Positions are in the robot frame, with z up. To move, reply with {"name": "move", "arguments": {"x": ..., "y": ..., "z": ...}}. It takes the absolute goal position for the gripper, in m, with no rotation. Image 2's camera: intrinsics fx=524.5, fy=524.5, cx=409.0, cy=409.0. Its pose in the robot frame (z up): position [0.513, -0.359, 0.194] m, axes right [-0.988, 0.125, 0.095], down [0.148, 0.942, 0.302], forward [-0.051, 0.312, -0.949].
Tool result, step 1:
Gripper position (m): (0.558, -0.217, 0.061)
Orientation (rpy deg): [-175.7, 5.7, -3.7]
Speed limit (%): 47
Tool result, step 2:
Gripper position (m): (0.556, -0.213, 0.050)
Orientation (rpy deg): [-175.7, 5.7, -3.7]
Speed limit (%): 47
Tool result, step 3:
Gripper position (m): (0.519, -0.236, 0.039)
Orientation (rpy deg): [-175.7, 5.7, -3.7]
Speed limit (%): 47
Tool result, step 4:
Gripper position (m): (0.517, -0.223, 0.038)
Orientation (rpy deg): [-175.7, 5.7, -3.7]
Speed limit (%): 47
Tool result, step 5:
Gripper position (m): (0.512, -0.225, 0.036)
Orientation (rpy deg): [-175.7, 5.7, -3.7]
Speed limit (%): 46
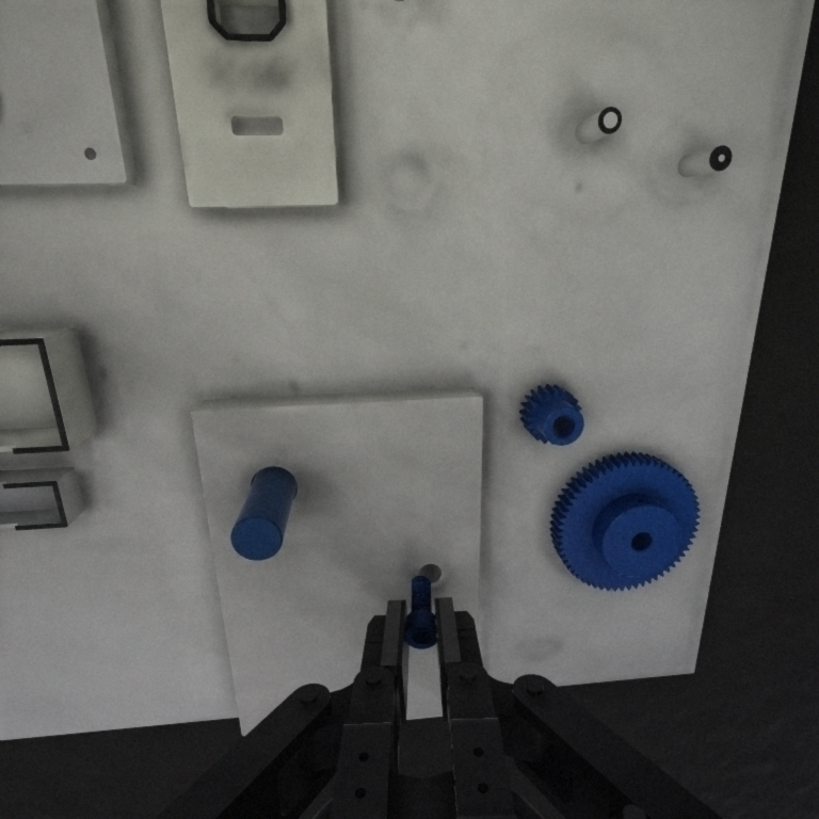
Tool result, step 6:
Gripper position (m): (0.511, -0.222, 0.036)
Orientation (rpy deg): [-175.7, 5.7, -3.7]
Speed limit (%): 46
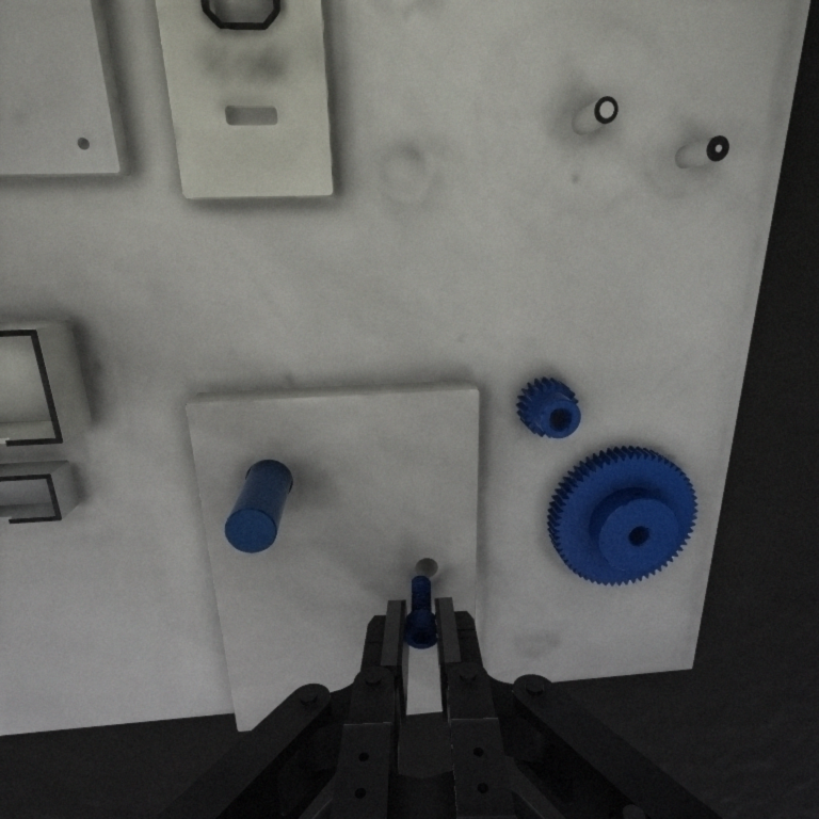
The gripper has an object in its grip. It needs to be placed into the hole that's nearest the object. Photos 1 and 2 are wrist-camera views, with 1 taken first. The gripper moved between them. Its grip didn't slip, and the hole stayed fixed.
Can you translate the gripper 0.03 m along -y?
{"name": "move", "arguments": {"x": 0.511, "y": -0.252, "z": 0.036}}
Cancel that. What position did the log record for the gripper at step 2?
(0.556, -0.213, 0.050)
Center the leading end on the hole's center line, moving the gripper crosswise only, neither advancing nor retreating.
{"name": "move", "arguments": {"x": 0.508, "y": -0.227, "z": 0.036}}
